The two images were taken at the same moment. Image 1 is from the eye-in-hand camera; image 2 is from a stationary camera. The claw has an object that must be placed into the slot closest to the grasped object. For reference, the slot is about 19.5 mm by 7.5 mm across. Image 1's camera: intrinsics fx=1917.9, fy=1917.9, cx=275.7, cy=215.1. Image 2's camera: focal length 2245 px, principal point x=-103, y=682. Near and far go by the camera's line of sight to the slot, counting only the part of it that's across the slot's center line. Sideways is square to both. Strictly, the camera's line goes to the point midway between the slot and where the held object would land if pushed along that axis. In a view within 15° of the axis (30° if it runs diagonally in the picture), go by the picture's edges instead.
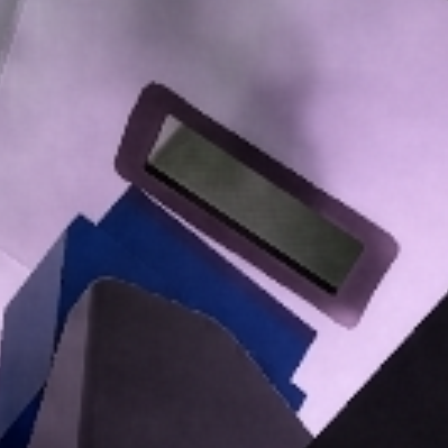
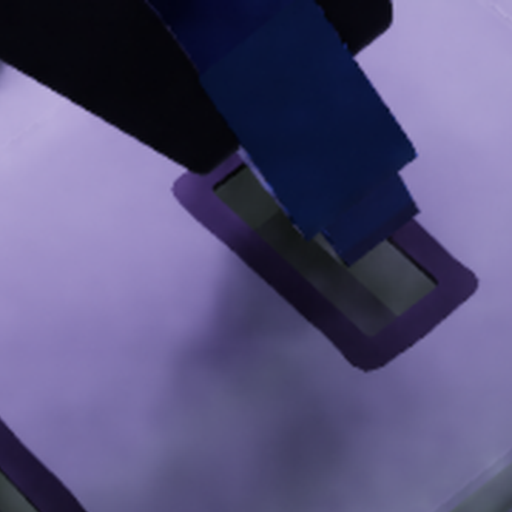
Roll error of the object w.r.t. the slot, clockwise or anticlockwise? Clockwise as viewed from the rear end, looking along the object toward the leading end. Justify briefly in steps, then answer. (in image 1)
Across its leading end, its midline runs from x=110, y=211 to x=295, y=359
Matched to the slot, that would run from x=102, y=223 to x=304, y=346
So it's rolled about 9° clockwise
So: Clockwise

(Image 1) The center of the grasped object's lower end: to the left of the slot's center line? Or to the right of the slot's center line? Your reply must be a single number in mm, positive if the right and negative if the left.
1.0

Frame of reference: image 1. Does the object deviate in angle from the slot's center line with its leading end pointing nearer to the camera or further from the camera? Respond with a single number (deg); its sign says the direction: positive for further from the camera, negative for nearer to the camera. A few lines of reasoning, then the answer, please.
Leading end at x=203, y=285
10 mm back along its center line: x=158, y=347
If it were straight, that would be at x=138, y=366
The difference has a component of 23.0 px nearer to the camera
At about 8.04 px/mm, that's 23.0 / 8.04 = 2.9 mm
Its rear end leans asin(2.9 / 10) = 17° that way, so its leading end points further from the camera
So: 17

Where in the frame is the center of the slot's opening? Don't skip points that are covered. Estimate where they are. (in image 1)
x=251, y=206

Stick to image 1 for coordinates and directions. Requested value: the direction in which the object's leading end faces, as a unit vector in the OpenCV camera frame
[0.30, -0.43, 0.85]

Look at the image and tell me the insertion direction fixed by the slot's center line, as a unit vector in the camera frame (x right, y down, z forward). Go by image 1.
[0.46, -0.58, 0.67]

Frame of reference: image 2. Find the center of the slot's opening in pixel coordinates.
x=322, y=234

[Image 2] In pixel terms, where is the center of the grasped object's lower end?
x=317, y=156

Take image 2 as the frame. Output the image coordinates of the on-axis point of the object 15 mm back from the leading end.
x=260, y=64

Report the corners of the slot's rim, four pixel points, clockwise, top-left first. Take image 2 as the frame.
x=207, y=188, x=277, y=134, x=442, y=282, x=369, y=340

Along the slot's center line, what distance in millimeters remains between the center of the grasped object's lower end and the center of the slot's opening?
9.5 mm

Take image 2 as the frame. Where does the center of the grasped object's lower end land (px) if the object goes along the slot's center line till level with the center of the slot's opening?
x=318, y=225

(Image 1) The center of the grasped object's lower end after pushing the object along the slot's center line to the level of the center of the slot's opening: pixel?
x=259, y=214
